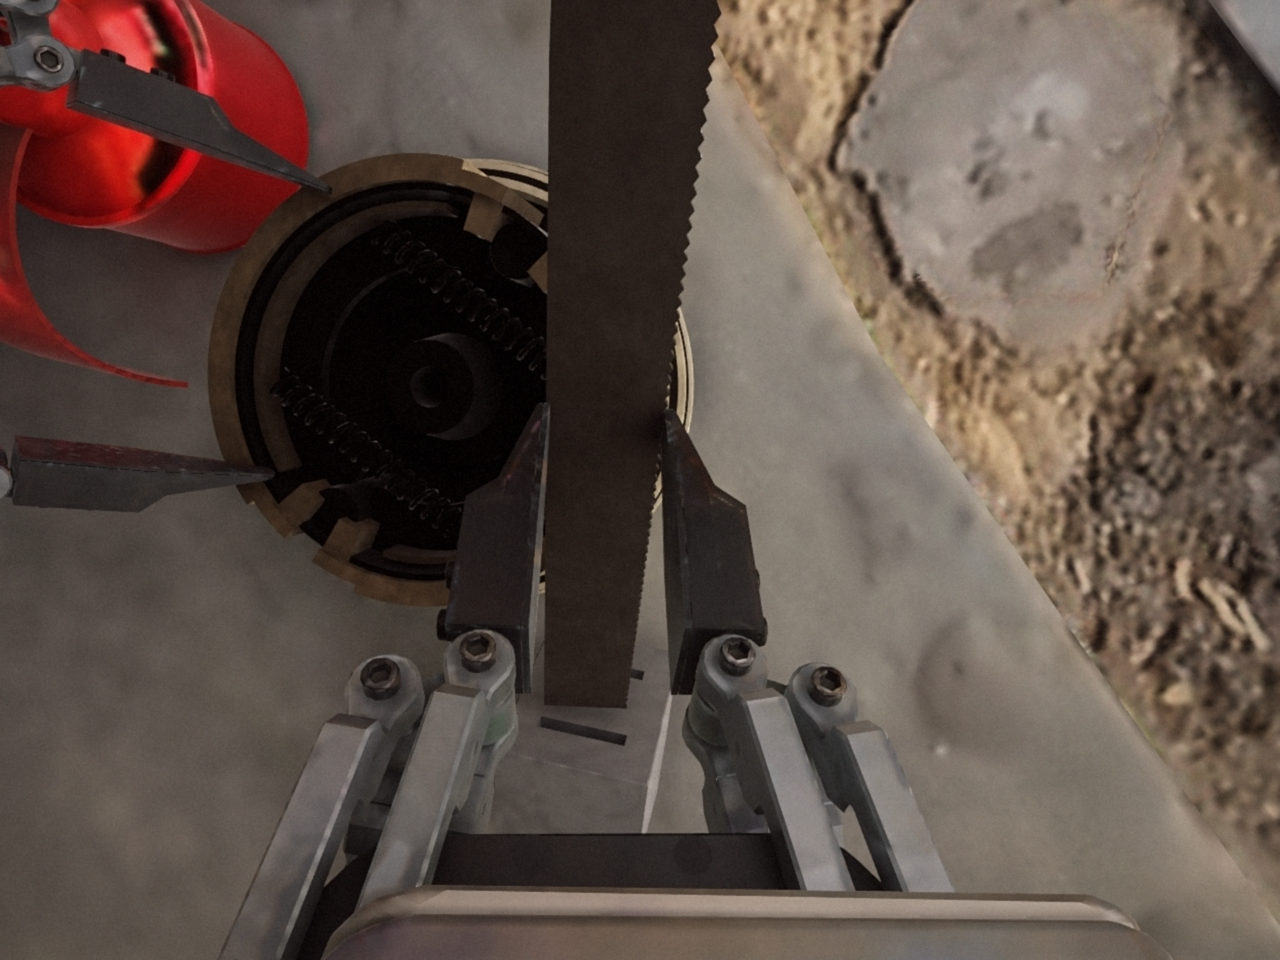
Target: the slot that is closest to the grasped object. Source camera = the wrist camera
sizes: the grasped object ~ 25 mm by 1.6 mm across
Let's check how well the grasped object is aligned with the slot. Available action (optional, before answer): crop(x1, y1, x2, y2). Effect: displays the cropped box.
crop(420, 440, 820, 840)
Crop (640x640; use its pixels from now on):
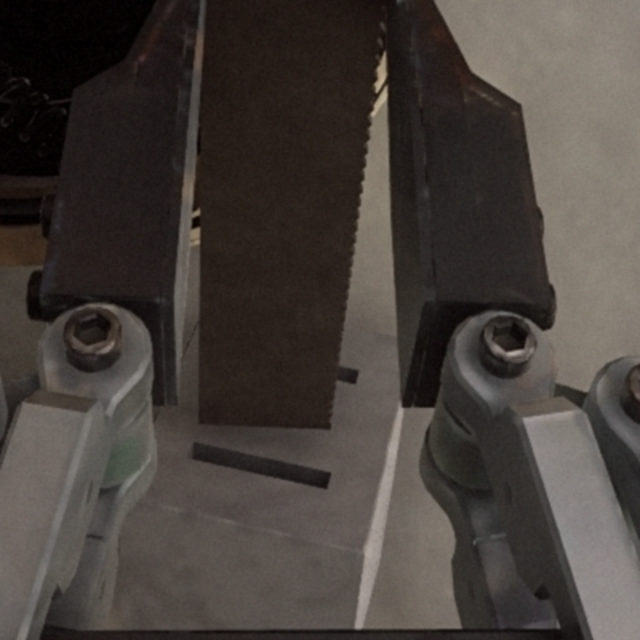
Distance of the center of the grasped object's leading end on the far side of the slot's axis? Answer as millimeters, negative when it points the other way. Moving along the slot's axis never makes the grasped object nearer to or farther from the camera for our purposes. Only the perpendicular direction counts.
3
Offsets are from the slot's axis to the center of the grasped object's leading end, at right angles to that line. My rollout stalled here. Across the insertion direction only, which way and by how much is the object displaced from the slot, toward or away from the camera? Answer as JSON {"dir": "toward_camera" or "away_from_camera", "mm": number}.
{"dir": "away_from_camera", "mm": 3}
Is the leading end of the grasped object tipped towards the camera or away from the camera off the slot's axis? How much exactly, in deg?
10° away
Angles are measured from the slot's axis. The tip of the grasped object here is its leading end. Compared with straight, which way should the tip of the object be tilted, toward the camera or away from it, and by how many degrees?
Toward the camera, 10°
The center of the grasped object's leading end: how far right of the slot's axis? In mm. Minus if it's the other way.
1
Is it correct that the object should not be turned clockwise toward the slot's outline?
No
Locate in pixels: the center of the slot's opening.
(259, 465)
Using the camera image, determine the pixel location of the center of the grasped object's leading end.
(264, 423)
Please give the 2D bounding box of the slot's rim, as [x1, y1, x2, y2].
[186, 441, 331, 489]
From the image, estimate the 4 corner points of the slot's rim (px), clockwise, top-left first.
(193, 441), (331, 472), (327, 489), (186, 458)
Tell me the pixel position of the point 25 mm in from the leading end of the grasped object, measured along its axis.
(270, 346)
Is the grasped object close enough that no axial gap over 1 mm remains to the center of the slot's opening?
No
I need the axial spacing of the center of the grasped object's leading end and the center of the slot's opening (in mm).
8
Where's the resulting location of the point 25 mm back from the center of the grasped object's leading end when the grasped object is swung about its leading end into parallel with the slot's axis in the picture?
(271, 326)
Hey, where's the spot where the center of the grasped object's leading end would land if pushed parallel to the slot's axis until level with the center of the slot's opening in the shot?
(262, 452)
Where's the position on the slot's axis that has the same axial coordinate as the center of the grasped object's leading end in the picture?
(261, 436)
